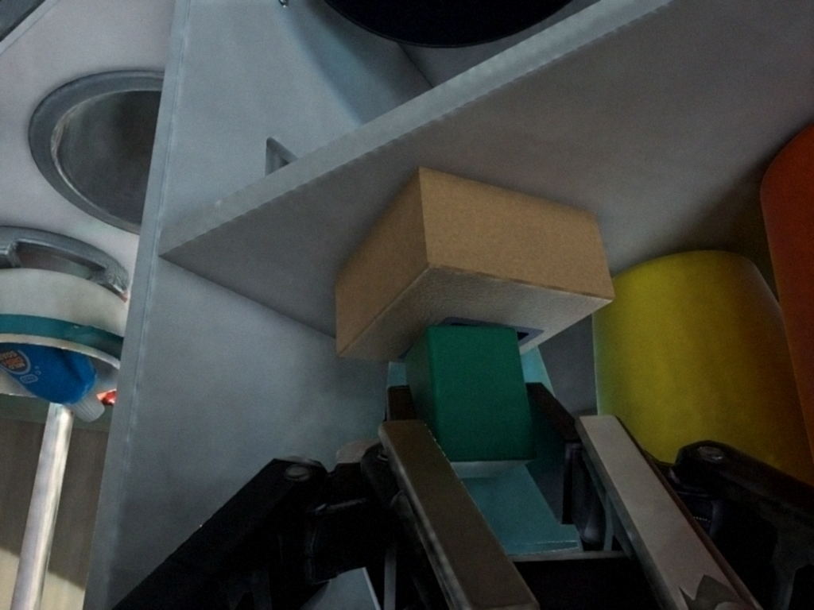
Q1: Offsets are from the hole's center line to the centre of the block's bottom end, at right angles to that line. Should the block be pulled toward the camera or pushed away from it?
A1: pushed
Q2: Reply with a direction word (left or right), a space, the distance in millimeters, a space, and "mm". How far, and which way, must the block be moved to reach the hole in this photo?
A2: right 3.2 mm
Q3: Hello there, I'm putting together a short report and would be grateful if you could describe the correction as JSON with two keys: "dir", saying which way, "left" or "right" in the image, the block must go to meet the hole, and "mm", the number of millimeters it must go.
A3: {"dir": "right", "mm": 3.2}
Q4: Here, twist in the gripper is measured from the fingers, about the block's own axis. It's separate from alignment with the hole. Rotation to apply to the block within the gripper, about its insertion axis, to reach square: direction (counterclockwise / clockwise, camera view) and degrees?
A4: counterclockwise, 9.6°
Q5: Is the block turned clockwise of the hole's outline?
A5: No.
